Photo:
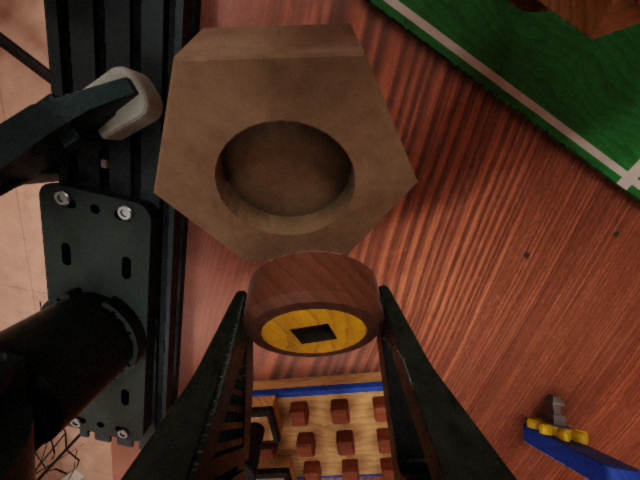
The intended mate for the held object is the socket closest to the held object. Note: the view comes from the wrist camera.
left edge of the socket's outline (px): (216, 187)
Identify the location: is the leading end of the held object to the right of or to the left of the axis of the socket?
right
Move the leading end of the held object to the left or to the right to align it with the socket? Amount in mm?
10.6 mm left
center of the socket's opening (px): (286, 188)
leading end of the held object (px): (313, 286)
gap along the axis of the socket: 24.4 mm
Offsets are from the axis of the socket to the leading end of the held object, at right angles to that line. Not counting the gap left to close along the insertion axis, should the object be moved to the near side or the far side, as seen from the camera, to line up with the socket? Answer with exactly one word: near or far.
near
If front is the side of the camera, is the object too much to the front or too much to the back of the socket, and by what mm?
Too much to the back, 31.3 mm.
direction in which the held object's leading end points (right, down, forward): [-0.03, -0.75, 0.66]
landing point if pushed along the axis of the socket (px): (311, 242)
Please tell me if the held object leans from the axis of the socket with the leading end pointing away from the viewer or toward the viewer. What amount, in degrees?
0 degrees
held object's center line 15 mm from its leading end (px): (313, 321)
